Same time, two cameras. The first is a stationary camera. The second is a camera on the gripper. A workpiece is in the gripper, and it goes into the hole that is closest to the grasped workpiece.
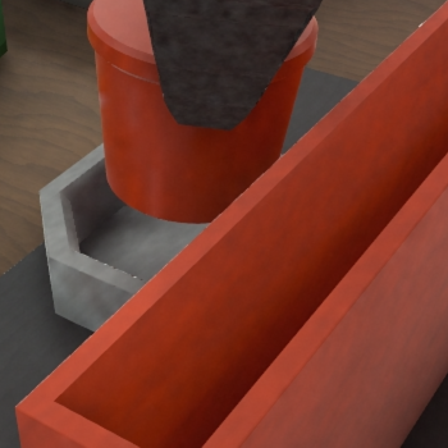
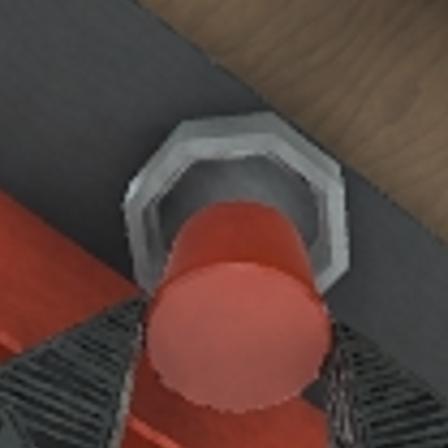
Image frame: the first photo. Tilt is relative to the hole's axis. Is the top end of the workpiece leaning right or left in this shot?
Right.

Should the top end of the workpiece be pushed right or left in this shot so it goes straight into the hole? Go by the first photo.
Left.
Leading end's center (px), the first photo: (188,175)
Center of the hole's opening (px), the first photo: (180,204)
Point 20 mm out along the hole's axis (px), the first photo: (179,116)
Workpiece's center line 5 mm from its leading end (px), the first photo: (190,153)
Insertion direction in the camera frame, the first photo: [0.04, 0.80, 0.59]
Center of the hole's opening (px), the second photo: (238,238)
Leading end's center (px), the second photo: (238,257)
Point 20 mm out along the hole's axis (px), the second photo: (237,278)
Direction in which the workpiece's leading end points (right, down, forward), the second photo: [0.04, -0.47, 0.88]
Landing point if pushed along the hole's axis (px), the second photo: (239,244)
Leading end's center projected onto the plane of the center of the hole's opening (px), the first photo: (189,202)
